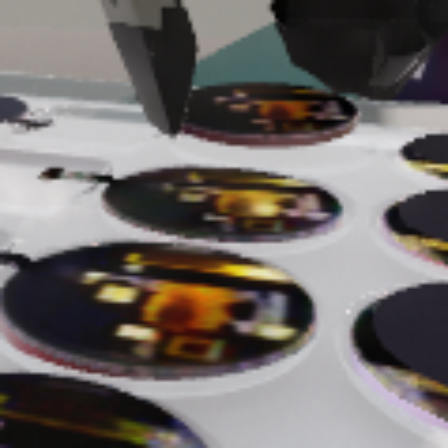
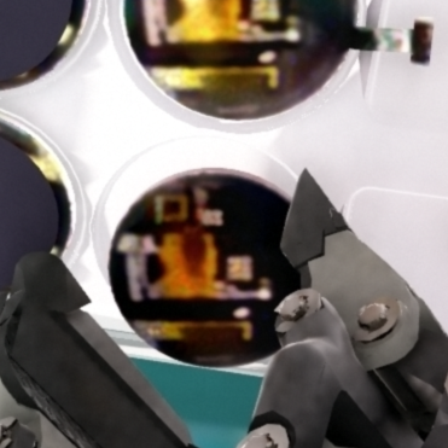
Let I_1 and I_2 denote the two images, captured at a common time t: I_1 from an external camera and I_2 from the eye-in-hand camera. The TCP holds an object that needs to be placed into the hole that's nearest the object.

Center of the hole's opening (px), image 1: (269, 139)
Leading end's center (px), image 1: (261, 118)
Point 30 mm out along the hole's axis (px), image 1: (272, 17)
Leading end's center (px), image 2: (215, 267)
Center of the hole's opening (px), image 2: (207, 242)
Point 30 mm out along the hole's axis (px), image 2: (193, 321)
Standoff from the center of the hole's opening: 4.2 mm
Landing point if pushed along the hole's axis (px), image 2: (217, 257)
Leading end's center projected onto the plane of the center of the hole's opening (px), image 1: (261, 135)
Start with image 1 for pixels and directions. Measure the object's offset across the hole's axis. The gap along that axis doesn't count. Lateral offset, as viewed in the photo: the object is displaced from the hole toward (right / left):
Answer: Left
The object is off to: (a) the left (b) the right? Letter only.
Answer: a
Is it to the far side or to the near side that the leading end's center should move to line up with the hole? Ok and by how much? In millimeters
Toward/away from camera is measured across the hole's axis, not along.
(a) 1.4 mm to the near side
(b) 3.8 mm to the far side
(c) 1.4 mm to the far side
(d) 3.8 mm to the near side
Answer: d
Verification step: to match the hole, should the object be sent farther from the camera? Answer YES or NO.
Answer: NO
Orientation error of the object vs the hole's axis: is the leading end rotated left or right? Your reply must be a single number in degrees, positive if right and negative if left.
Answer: 1
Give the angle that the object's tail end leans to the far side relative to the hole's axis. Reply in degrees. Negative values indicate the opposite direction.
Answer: -5
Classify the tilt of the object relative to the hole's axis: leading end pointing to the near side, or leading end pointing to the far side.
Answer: Far side
